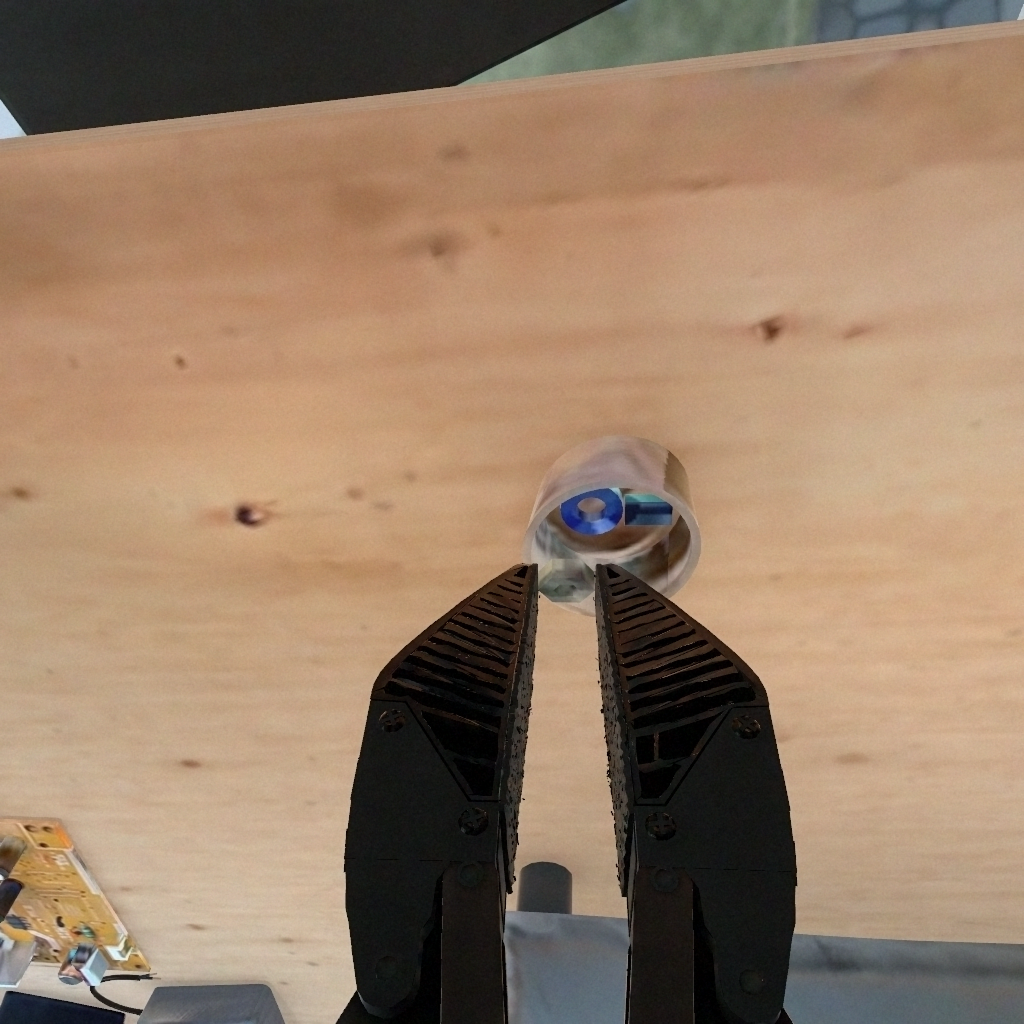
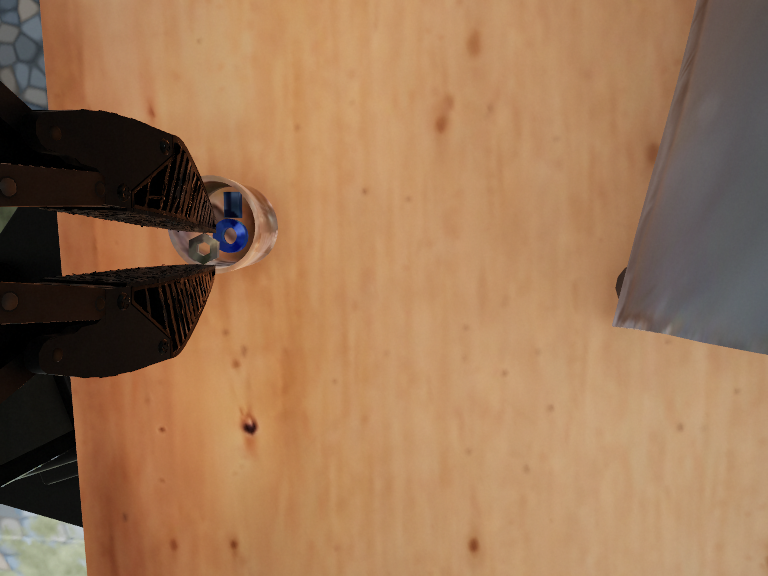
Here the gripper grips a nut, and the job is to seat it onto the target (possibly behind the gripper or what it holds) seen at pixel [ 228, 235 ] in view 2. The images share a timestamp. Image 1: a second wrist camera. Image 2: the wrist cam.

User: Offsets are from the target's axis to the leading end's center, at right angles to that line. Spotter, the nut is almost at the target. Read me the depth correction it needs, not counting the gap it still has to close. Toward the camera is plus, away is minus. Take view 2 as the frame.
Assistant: -1 mm
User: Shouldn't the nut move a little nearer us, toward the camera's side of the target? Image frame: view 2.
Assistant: No
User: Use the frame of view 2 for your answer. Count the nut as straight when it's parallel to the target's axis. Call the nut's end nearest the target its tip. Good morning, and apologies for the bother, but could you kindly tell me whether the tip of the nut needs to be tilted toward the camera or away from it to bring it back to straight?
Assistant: Toward
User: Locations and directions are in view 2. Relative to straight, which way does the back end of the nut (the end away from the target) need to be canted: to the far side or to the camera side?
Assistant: Far side
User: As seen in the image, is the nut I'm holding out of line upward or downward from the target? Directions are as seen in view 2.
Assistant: downward
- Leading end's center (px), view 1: [566, 571]
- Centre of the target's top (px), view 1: [591, 510]
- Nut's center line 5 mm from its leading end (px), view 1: [566, 590]
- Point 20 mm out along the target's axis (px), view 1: [592, 561]
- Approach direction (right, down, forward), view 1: [0.07, -0.60, 0.80]
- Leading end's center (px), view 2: [205, 248]
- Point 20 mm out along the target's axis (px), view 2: [207, 234]
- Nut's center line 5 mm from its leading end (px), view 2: [203, 248]
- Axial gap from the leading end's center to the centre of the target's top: 23 mm
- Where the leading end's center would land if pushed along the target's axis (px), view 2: [229, 248]
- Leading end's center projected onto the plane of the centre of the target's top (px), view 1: [567, 512]
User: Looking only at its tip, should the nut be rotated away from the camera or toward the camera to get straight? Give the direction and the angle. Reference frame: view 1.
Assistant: Away from the camera, 18°
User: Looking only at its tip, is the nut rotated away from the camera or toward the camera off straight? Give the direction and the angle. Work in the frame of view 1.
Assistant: Toward the camera, 18°
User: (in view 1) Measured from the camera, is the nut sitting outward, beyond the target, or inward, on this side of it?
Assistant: Outward
